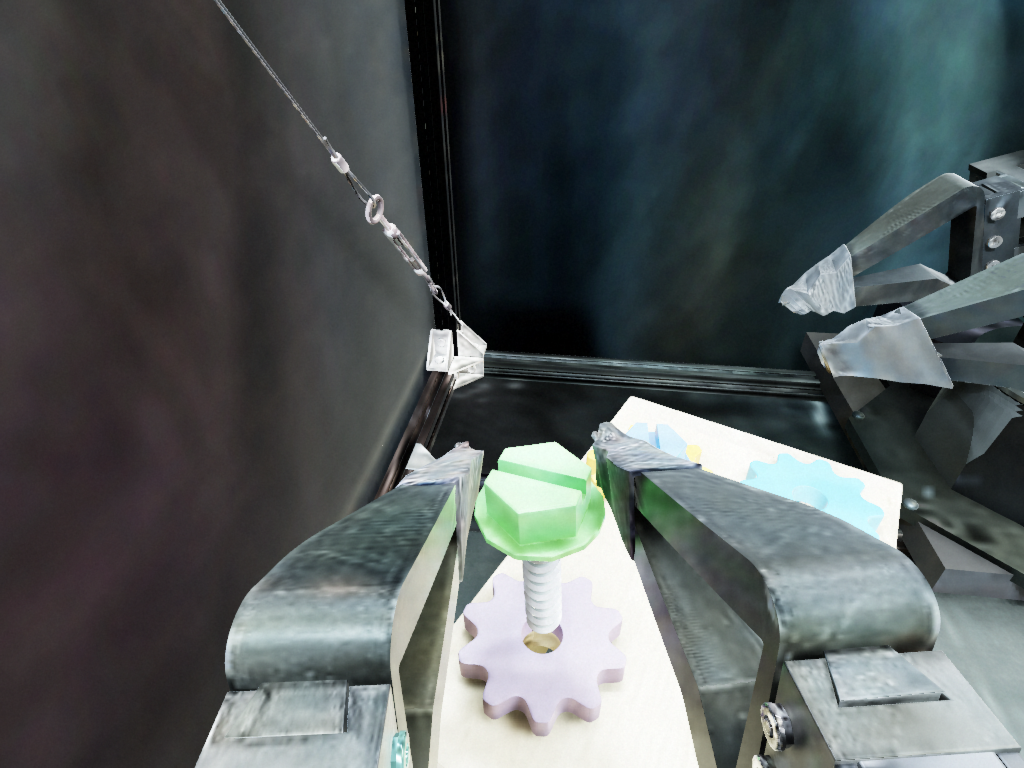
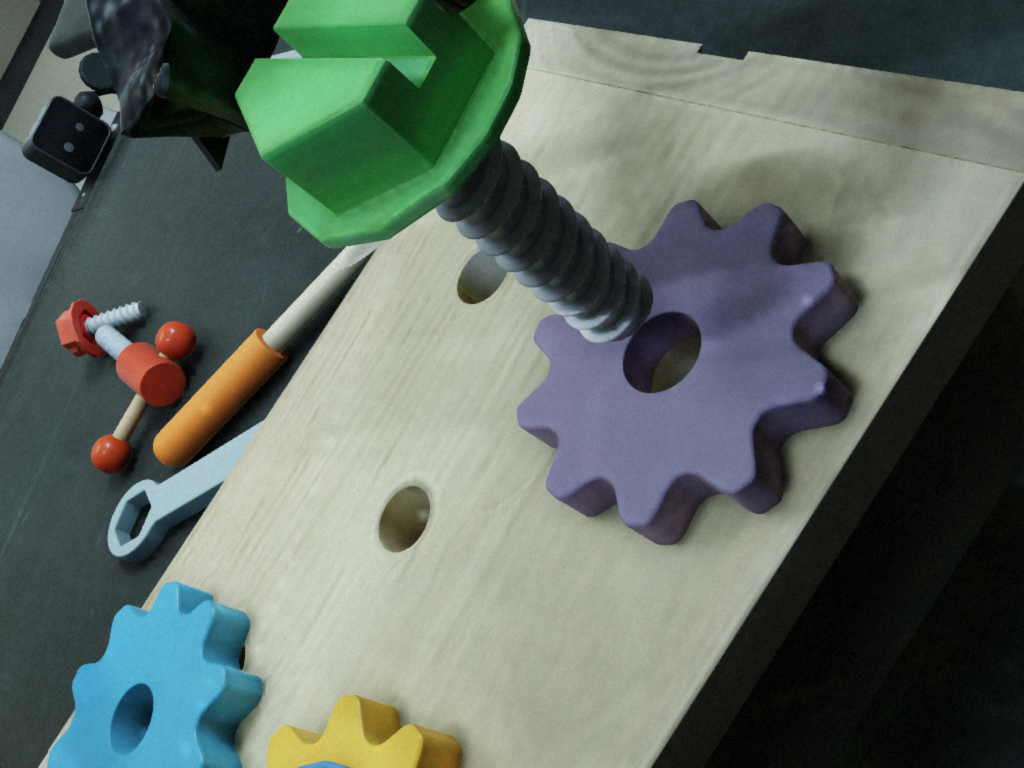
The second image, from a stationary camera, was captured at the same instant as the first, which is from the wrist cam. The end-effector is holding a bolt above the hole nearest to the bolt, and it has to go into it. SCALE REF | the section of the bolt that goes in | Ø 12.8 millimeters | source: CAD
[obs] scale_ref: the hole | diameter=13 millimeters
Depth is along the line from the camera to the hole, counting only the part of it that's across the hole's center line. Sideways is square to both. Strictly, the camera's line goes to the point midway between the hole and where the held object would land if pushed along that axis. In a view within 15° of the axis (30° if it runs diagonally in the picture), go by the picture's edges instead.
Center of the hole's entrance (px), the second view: x=660, y=351
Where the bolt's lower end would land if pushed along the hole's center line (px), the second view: x=660, y=341
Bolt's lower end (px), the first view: x=543, y=618
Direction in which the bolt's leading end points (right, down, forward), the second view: [0.58, 0.41, 0.70]
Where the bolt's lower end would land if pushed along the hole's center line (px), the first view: x=543, y=638
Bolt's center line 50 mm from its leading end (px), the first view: x=539, y=503
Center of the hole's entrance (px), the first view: x=542, y=633
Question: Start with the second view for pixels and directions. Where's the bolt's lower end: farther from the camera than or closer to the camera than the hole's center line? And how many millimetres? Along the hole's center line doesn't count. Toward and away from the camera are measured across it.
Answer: Farther, 1.4 mm
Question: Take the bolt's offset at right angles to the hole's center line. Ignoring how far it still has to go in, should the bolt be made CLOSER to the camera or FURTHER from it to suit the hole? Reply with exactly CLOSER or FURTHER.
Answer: CLOSER
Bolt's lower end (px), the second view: x=620, y=307
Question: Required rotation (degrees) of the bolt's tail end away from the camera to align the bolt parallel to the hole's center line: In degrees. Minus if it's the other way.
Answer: +2
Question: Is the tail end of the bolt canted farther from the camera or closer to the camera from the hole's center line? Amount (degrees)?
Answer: Closer, 2°
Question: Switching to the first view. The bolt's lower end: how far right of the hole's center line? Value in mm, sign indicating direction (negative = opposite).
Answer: +0.4
